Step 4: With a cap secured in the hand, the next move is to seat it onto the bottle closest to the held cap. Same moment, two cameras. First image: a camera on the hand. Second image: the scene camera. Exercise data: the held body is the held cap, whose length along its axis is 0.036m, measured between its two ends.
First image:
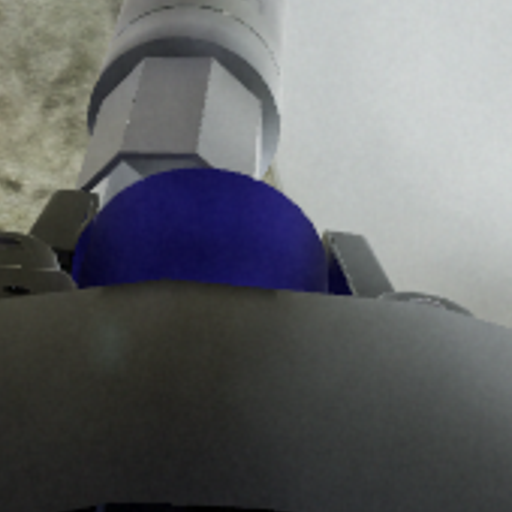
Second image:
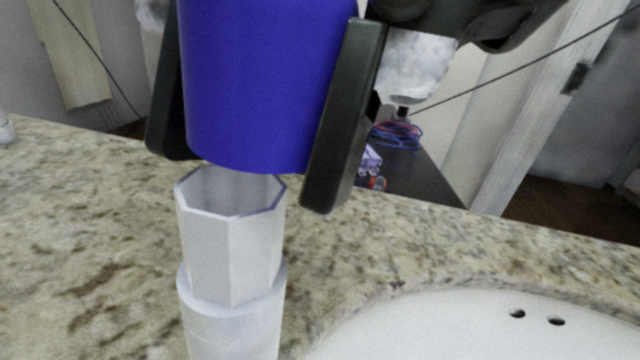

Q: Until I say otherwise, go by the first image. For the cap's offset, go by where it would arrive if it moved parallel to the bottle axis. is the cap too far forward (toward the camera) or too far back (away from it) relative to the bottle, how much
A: too far forward, 3.7 mm
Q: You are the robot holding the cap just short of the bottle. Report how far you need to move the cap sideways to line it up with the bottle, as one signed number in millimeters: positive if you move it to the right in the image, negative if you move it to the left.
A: -7.1 mm
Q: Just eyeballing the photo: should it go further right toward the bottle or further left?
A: It should go further left.
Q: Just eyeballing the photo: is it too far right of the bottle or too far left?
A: It's too far right.
